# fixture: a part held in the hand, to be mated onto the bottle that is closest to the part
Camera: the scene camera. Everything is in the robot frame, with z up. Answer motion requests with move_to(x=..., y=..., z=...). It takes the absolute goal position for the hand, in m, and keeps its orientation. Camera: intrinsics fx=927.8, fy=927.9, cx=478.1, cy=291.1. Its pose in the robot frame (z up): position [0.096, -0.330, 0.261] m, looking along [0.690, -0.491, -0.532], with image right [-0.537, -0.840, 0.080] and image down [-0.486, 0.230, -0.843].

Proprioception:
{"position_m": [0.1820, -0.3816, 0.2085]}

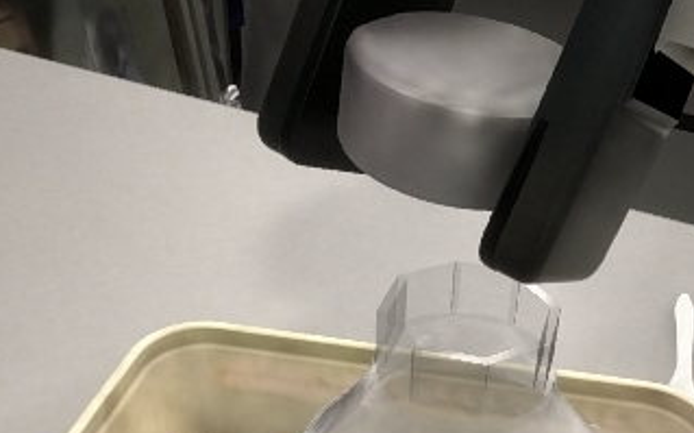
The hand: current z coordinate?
0.2085 m

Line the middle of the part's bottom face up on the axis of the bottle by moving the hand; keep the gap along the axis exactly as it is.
move_to(x=0.1771, y=-0.3821, z=0.2085)

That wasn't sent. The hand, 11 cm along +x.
move_to(x=0.2920, y=-0.3816, z=0.2085)
